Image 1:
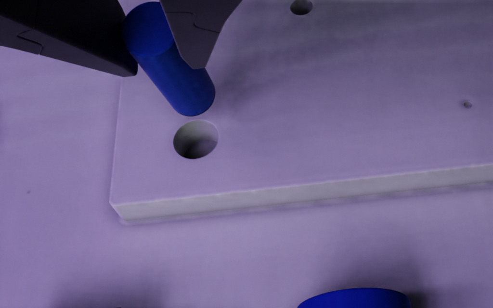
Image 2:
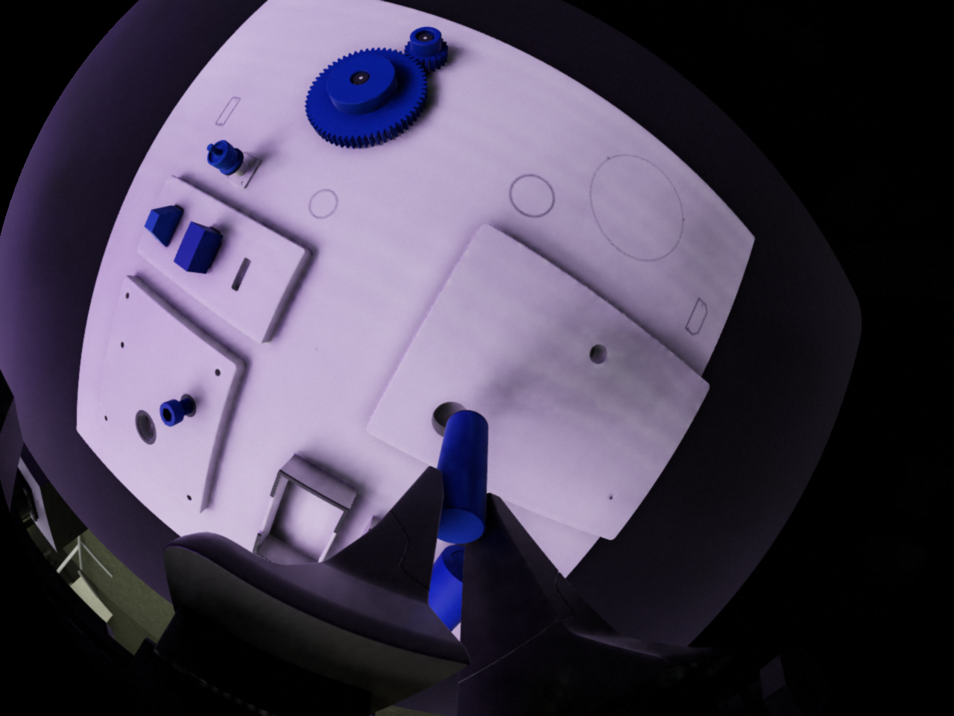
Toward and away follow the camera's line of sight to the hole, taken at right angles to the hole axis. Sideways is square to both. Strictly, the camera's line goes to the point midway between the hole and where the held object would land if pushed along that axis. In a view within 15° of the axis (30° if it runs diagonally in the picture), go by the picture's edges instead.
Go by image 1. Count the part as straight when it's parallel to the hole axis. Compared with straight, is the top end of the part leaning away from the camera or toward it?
Toward
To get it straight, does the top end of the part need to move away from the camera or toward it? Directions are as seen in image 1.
Away
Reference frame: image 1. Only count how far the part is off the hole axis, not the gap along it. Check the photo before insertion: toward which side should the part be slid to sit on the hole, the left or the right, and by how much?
The left, 4.9 mm
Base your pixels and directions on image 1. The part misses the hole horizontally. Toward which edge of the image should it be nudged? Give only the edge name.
left
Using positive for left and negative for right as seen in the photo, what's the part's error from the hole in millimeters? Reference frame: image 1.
-4.9 mm
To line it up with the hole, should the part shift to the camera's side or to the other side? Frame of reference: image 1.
the camera's side
